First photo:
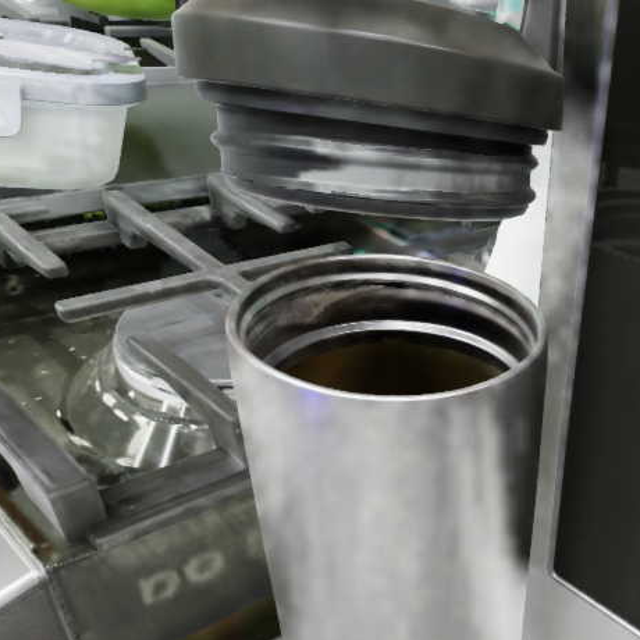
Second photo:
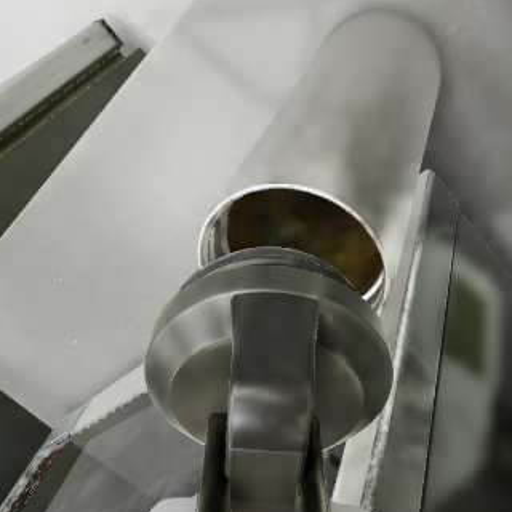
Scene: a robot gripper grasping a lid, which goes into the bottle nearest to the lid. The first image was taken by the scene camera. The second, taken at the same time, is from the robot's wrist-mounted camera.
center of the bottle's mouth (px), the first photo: (394, 317)
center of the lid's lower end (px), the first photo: (384, 201)
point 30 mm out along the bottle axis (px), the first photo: (388, 192)
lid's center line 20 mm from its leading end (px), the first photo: (383, 101)
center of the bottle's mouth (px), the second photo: (289, 276)
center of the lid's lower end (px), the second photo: (269, 322)
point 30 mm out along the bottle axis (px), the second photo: (266, 328)
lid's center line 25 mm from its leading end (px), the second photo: (266, 376)
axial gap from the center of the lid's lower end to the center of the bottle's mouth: 28 mm
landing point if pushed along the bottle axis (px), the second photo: (290, 274)
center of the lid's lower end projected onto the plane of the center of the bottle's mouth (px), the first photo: (390, 315)

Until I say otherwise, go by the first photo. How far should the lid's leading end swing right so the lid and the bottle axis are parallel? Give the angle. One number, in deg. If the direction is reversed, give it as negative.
2

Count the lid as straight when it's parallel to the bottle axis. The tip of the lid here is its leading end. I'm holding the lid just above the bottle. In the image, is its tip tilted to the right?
No

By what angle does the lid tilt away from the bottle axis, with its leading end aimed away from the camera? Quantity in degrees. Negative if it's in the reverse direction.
-14

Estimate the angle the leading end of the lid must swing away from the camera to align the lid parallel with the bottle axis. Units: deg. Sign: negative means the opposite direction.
14

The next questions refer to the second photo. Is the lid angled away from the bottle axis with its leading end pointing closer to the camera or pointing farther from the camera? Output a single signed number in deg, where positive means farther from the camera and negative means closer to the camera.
4

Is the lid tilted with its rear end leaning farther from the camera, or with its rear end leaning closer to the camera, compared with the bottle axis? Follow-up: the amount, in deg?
4° closer

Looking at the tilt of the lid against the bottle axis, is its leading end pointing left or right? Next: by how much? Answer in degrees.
14° left
